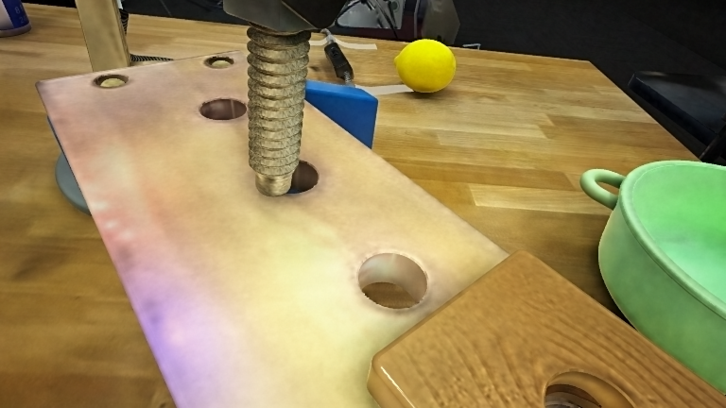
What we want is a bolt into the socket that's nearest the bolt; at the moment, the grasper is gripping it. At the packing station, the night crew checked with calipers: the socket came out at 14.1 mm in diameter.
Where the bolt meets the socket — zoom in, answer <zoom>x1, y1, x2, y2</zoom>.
<zoom>150, 0, 460, 310</zoom>
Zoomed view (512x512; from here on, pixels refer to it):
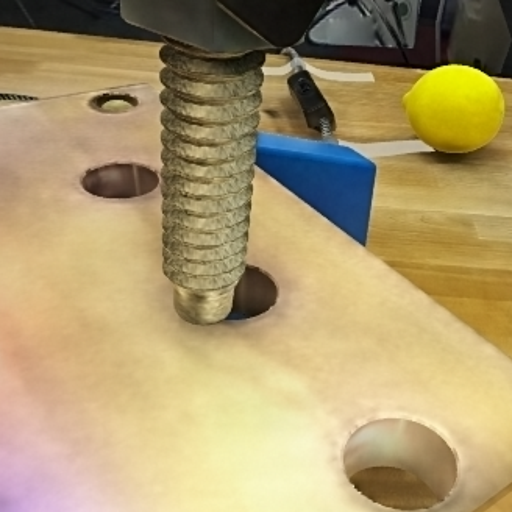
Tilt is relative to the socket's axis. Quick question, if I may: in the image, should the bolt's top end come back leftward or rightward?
It should come back 4.2° leftward.
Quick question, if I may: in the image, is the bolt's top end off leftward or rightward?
It is off 4.2° rightward.
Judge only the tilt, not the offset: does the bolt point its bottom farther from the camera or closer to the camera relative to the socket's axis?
farther
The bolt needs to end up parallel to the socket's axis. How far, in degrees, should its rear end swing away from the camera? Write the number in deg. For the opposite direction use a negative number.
3.4
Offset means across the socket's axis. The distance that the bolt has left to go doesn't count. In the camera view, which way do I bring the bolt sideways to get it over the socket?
To the right
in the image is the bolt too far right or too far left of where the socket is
too far left
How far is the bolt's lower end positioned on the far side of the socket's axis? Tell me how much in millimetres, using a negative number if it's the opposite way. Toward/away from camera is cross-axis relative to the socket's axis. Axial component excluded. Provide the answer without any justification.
-5.4
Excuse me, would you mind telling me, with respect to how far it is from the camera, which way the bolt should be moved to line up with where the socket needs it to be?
Farther from the camera
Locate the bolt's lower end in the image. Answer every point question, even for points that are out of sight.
(202, 308)
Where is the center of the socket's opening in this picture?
(232, 290)
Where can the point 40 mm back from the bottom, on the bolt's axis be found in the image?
(213, 31)
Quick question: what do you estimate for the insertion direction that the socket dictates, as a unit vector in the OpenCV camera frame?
[-0.10, 0.75, 0.65]
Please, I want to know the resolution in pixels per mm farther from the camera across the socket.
3.9
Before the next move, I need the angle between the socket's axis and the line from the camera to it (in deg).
52.6 deg
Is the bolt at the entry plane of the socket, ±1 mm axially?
yes
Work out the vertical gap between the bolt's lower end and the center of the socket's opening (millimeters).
0.9 mm
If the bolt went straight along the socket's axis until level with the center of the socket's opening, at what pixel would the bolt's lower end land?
(203, 312)
